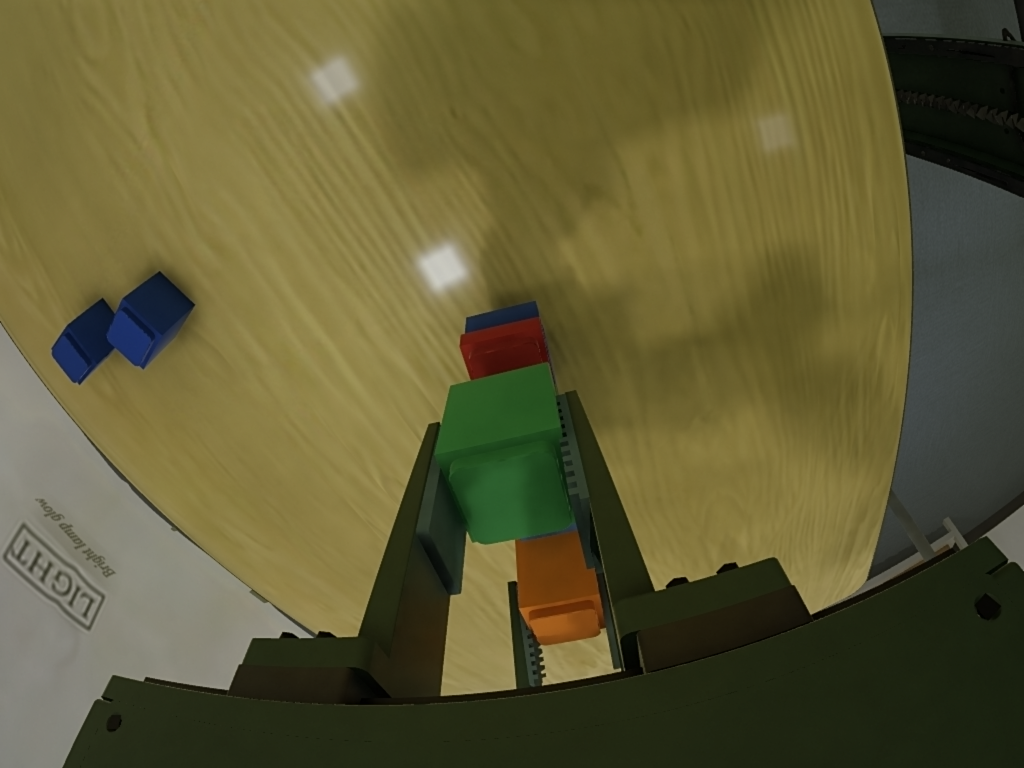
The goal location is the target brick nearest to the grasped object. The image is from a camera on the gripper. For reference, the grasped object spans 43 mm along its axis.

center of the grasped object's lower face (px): (511, 416)
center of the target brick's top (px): (509, 378)
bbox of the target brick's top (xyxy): [466, 340, 550, 412]
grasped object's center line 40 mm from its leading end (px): (512, 494)
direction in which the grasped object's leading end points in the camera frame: [-0.01, -0.44, 0.90]
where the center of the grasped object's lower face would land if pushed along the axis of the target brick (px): (508, 367)
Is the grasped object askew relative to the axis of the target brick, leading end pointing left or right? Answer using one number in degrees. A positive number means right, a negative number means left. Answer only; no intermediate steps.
1
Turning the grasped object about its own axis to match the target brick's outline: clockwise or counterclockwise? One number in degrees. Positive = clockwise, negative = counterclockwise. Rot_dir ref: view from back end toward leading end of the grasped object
1
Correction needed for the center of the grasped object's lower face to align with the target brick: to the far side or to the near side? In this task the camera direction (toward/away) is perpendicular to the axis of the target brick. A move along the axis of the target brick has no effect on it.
far side
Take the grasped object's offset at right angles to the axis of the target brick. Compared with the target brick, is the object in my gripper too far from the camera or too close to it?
It's too close to the camera.
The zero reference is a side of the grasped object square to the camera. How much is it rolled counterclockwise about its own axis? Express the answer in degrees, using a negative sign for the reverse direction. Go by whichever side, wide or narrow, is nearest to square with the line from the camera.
14
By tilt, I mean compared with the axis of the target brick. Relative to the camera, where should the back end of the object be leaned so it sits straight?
Away from the camera
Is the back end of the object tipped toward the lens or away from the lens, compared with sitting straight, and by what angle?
Toward the lens, 7°
